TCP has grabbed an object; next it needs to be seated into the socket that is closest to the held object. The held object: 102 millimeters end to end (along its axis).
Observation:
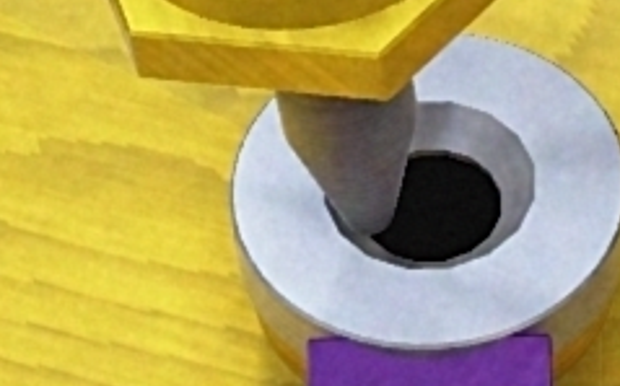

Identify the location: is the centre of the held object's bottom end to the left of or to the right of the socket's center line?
left

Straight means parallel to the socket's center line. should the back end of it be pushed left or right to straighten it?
right

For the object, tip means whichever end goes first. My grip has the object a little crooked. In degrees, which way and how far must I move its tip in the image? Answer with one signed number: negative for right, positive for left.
4°

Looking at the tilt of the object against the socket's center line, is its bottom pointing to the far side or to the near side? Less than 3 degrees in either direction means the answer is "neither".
neither

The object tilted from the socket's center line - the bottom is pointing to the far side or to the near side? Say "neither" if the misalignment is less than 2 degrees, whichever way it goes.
neither

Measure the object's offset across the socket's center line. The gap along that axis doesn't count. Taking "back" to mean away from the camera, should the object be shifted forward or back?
back
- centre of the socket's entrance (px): (429, 184)
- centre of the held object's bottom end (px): (369, 215)
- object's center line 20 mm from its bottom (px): (335, 44)
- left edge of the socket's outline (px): (331, 192)
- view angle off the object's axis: 38 degrees
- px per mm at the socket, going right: 13.4
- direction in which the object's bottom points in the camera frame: [0.08, 0.62, 0.78]
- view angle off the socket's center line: 37 degrees

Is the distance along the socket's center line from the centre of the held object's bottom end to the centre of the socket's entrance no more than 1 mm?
yes
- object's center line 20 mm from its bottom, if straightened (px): (354, 46)
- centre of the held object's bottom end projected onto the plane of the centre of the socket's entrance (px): (369, 221)
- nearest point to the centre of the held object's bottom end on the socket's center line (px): (429, 179)
